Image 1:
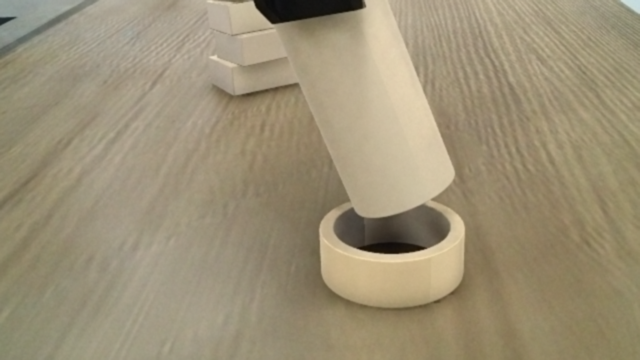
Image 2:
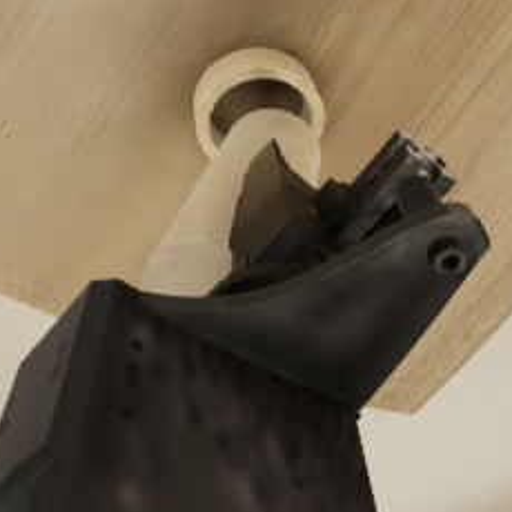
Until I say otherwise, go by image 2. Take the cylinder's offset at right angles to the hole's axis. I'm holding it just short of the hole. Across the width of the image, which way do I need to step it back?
To the left.

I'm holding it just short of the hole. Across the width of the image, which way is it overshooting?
To the right.

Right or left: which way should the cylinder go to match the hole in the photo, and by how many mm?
Left, 1.0 mm

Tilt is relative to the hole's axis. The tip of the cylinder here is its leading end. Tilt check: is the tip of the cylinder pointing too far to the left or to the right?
right

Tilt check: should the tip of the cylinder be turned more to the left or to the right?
left

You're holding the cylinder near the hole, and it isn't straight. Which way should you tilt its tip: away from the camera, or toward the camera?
toward

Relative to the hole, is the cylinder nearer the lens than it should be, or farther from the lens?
Farther

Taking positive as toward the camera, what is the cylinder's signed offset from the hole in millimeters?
-4.2 mm

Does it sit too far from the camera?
Yes.
